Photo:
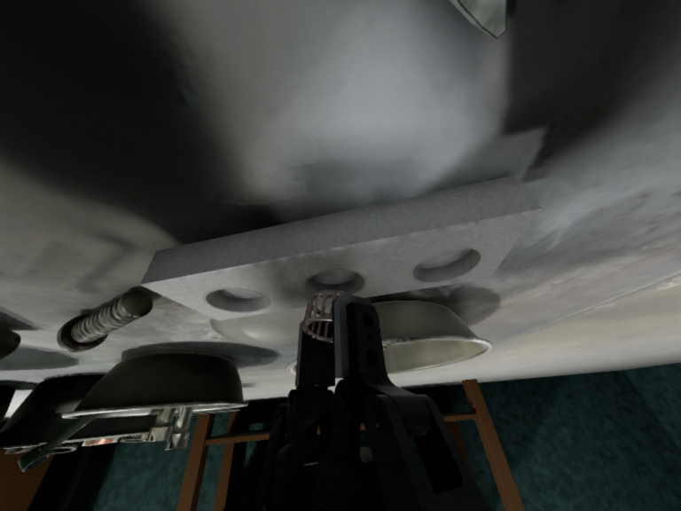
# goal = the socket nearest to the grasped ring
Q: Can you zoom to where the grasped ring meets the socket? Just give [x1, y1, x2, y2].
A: [270, 260, 390, 380]
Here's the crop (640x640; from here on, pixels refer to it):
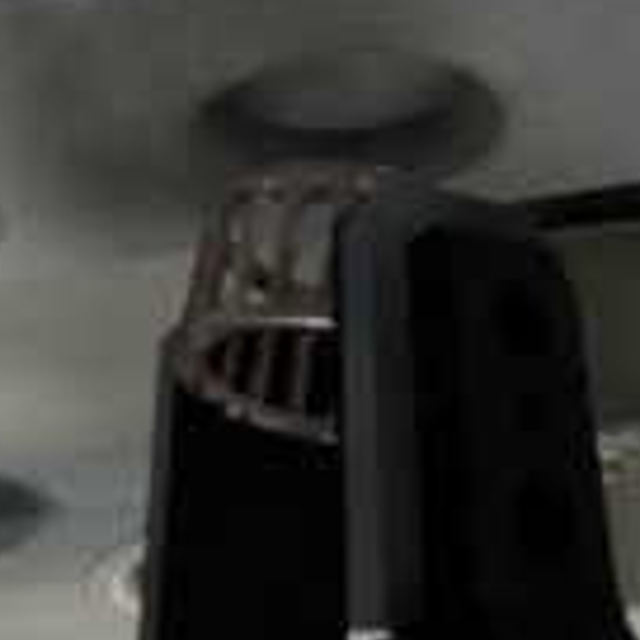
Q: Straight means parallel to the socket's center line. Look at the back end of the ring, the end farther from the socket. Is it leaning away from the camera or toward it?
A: Toward it
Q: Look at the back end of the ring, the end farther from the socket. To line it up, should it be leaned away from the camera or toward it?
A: Away
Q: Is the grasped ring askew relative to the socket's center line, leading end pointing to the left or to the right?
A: Right
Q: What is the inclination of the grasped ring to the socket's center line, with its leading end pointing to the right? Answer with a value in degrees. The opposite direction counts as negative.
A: 11
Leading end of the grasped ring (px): [350, 236]
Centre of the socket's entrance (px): [348, 136]
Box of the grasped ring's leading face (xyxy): [207, 158, 496, 301]
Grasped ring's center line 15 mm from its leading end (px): [332, 363]
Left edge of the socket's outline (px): [188, 148]
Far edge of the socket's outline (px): [352, 202]
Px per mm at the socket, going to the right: 8.4
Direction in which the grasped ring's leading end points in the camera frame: [0.12, -0.76, 0.64]
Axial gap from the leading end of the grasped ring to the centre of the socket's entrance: 11.6 mm
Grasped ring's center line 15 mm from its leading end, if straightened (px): [359, 369]
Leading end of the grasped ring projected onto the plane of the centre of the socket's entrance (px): [344, 144]
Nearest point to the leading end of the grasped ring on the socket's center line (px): [354, 229]
